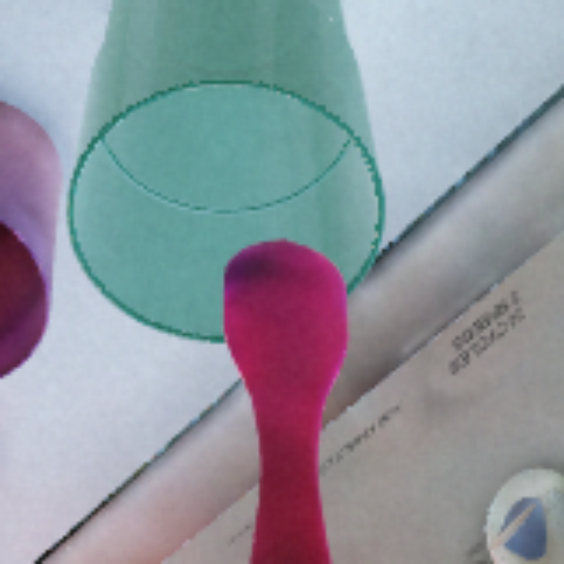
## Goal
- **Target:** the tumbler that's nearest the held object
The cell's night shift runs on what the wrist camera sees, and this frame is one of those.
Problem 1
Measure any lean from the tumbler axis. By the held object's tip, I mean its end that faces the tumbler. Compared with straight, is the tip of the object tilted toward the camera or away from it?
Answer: The tip is tilted 2° away from the camera.
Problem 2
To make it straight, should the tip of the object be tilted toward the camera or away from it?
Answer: The tip should be tilted 2° toward the camera.
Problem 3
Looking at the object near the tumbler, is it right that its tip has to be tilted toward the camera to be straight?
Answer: Yes
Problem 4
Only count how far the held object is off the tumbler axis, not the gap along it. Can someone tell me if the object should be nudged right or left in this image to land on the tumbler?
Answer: It should be nudged left.
